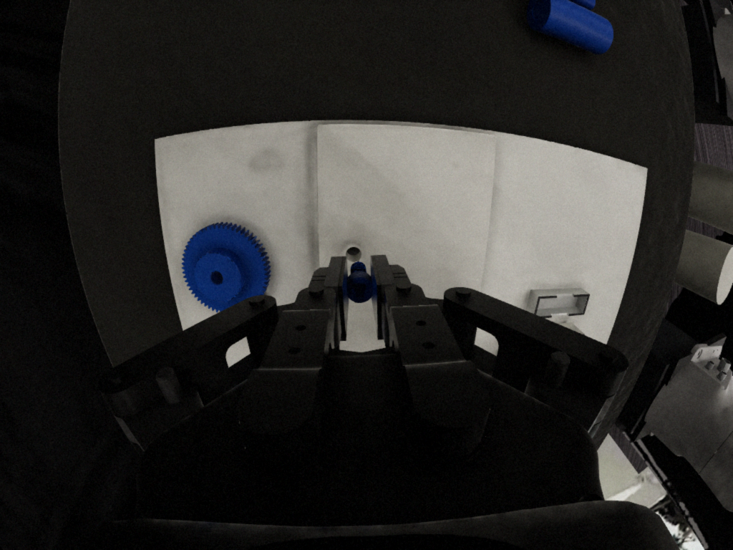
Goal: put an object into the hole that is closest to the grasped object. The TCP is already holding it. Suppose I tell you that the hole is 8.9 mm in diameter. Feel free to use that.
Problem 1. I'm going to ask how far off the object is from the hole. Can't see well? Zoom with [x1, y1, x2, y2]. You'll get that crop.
[300, 220, 400, 320]
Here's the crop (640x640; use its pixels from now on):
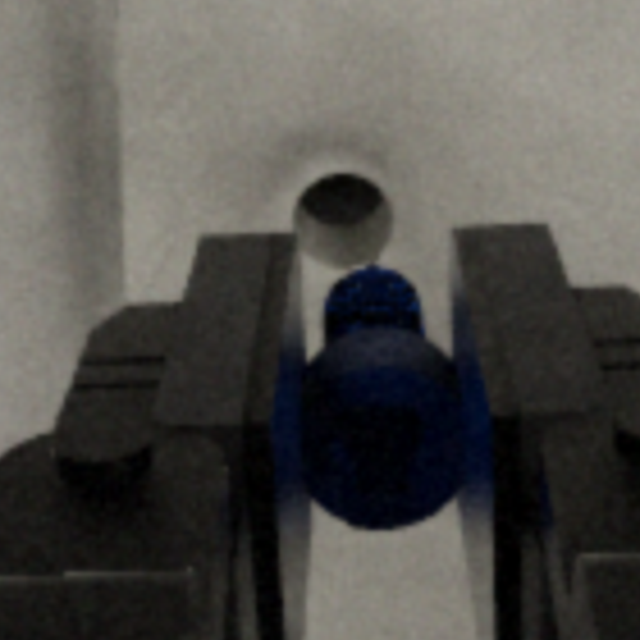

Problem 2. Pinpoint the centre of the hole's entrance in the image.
(342, 222)

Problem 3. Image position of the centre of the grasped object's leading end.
(372, 312)

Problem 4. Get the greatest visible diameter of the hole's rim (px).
98 px

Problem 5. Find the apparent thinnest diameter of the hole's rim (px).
93 px

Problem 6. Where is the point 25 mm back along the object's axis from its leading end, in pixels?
(383, 442)

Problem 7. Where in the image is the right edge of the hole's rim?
(391, 218)

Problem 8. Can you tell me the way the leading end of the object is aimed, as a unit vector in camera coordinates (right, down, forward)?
[-0.05, -0.37, 0.93]

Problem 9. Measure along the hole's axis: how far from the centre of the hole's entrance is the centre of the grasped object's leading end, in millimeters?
27.5 mm

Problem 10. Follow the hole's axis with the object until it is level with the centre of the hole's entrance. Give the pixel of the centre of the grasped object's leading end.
(362, 209)

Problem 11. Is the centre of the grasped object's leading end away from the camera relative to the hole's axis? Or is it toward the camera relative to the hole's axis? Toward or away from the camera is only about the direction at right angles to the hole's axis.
Toward

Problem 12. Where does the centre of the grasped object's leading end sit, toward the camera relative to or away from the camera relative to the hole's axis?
Toward

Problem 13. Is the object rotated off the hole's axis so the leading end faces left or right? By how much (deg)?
0 deg
